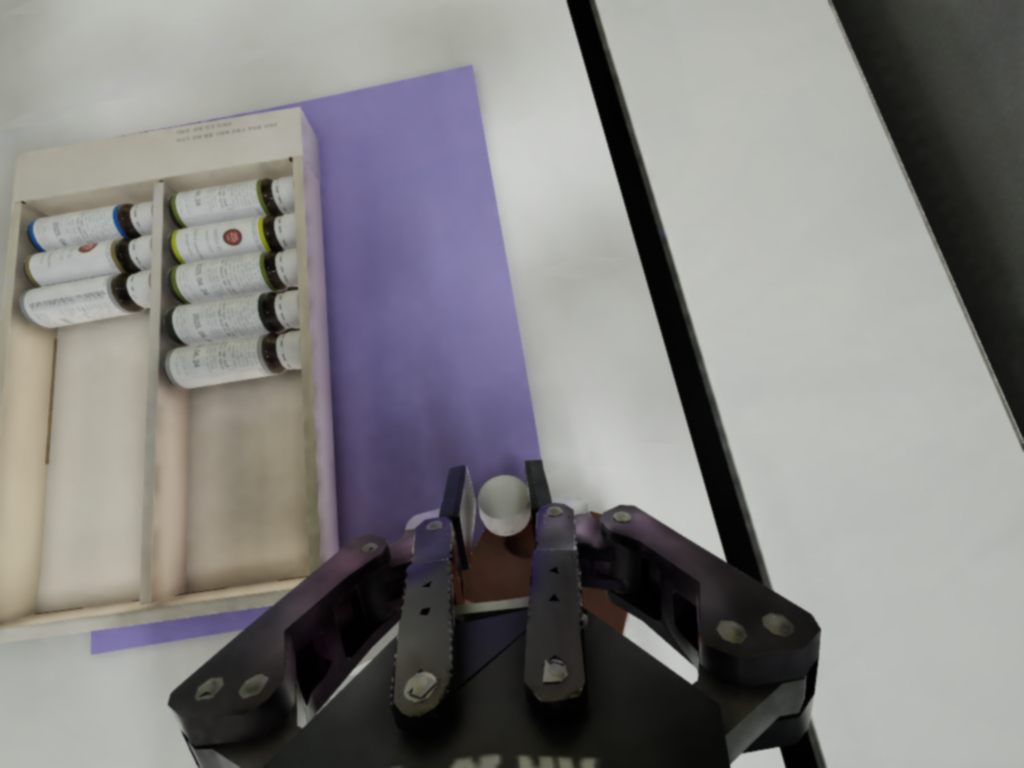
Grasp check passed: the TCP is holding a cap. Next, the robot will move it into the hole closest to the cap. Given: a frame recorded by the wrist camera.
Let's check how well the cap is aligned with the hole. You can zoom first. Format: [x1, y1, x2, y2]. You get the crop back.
[420, 450, 570, 600]
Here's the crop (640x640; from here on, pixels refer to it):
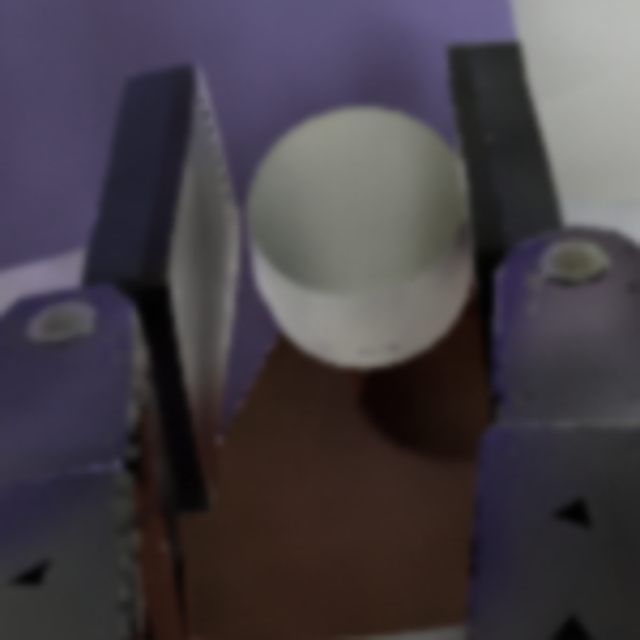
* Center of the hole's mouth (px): [462, 359]
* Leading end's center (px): [369, 272]
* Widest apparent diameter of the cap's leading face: 207 px
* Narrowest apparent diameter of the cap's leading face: 182 px
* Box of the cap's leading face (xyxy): [266, 184, 472, 368]
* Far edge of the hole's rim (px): [448, 267]
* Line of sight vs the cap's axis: 31°
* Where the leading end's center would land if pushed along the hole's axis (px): [378, 334]
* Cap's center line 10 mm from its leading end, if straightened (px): [359, 206]
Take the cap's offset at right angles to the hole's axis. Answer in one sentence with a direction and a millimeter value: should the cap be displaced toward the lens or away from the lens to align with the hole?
It should be displaced 4.4 mm toward the lens.
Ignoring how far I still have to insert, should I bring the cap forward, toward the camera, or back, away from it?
I should bring it forward.
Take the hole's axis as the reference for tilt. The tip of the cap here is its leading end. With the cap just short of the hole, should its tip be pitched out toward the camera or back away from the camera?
Out toward the camera
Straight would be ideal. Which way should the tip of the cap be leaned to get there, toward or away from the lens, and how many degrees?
Toward the lens, 8°
